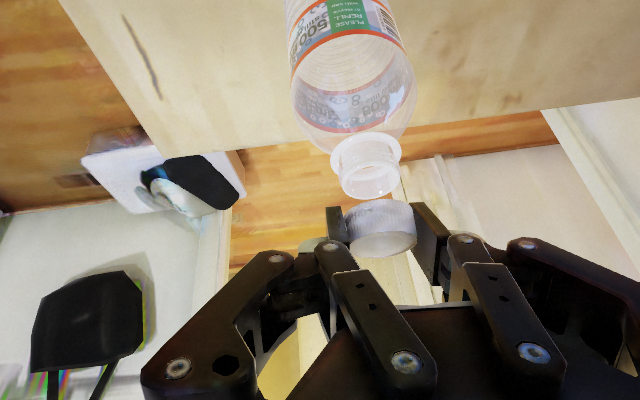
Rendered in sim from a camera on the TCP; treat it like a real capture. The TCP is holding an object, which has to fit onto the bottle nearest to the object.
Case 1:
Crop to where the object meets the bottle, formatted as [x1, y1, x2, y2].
[280, 140, 440, 300]
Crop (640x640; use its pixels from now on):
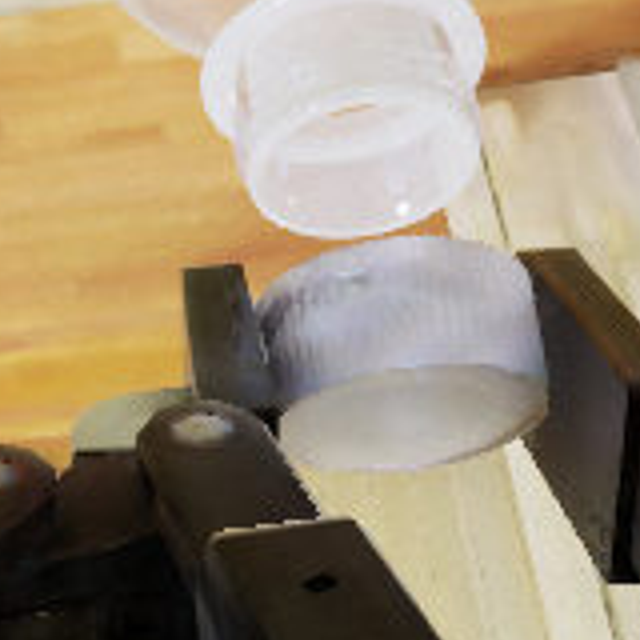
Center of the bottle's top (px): (363, 171)
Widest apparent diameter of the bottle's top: 235 px
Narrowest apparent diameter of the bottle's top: 137 px
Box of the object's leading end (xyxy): [252, 232, 528, 361]
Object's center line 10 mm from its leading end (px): (403, 384)
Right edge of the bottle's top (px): (481, 147)
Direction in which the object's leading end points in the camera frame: [-0.07, -0.86, 0.50]
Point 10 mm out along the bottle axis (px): (379, 247)
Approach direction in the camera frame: [-0.08, -0.82, 0.57]
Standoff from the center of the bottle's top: 9.3 mm
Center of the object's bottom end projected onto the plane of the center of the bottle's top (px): (375, 233)

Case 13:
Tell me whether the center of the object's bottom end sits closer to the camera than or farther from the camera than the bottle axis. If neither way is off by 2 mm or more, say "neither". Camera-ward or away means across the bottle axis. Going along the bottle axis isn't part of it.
Farther

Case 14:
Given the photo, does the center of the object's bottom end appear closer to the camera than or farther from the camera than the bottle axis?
Farther

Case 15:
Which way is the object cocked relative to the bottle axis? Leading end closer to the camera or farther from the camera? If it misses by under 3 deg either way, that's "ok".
Closer

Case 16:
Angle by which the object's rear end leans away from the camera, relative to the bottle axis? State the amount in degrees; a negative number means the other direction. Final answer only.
5
